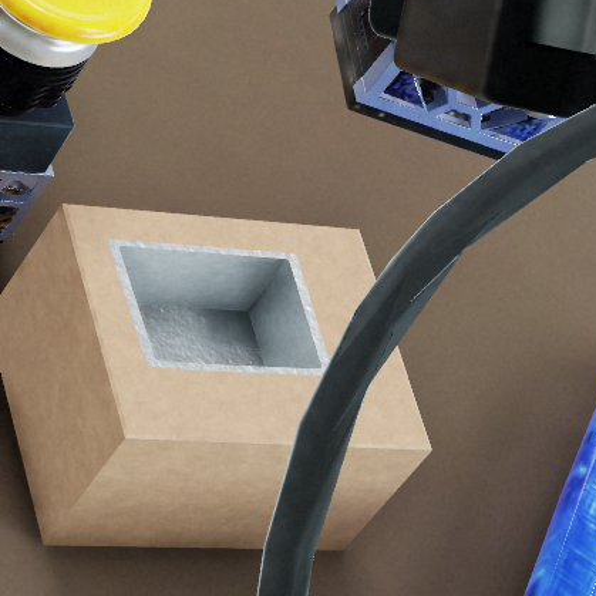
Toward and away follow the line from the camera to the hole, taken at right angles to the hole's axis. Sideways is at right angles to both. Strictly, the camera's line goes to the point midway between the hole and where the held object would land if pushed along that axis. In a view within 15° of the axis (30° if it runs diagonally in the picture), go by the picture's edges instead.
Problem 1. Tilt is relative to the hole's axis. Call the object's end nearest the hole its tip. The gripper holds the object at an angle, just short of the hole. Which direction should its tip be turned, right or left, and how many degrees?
Right, 2 degrees

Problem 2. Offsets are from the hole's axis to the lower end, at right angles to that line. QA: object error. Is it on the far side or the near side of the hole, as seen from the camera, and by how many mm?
Near side, 37.5 mm

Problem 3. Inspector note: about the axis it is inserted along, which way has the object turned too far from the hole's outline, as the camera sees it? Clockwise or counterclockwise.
clockwise

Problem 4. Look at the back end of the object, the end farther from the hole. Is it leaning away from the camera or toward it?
Away

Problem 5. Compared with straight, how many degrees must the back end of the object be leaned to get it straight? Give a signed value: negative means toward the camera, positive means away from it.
-5°

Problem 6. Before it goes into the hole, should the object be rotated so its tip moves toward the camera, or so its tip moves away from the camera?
It should be rotated so its tip moves away from the camera.
